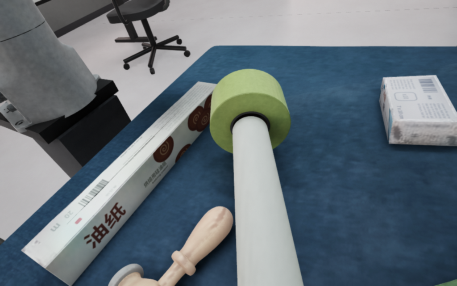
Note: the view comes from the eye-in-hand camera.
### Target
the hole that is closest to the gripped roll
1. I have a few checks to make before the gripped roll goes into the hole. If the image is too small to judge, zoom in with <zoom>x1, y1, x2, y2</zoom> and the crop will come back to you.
<zoom>170, 80, 330, 240</zoom>
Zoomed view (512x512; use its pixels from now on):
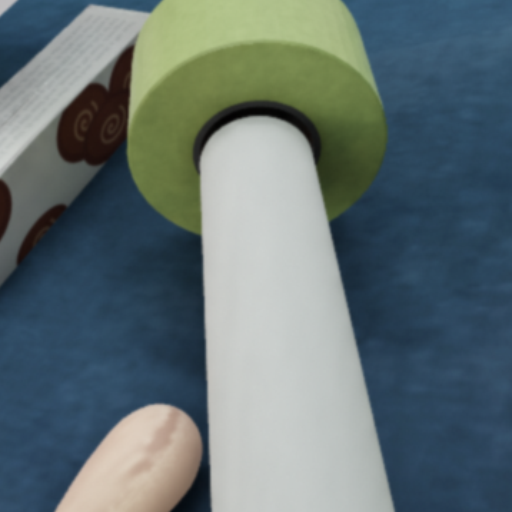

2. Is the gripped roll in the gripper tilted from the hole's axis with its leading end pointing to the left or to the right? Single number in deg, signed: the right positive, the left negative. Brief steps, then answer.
Leading end at [256, 164]
50 mm back along its center line: [270, 269]
If it were straight, that would be at [269, 283]
The difference has a component of 1.7 px to the right
At about 3.73 px/mm, that's 1.7 / 3.73 = 0.5 mm
Its rear end leans asin(0.5 / 50) = 1° that way, so its leading end points to the left
Answer: -1

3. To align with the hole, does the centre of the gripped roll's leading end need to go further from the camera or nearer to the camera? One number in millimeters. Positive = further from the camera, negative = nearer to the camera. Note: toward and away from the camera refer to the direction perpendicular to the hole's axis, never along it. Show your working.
Leading end at [256, 164], hole at [256, 152]
Gap along the axis ≈ 6.1 mm
Pushed straight in, it lands at [254, 152]
Its miss has a component of 1.0 px nearer to the camera
Scale that way ≈ 2.41 px/mm
Offset = 1.0 / 2.41 = 0.4 mm
Answer: +0.4

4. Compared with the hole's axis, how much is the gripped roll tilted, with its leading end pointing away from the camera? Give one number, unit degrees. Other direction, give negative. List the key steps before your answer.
Leading end at [256, 164]
50 mm back along its center line: [270, 269]
If it were straight, that would be at [269, 283]
The difference has a component of 12.3 px nearer to the camera
At about 2.49 px/mm, that's 12.3 / 2.49 = 4.9 mm
Its rear end leans asin(4.9 / 50) = 6° that way, so its leading end points further from the camera
Answer: +6

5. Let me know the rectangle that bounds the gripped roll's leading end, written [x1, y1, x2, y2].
[200, 115, 312, 208]

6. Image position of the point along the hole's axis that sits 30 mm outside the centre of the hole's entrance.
[264, 217]

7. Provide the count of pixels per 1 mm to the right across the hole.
3.1

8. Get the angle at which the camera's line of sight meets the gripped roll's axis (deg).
35

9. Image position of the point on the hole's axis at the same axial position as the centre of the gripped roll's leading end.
[258, 165]

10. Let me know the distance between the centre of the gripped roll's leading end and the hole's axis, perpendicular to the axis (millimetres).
0.7
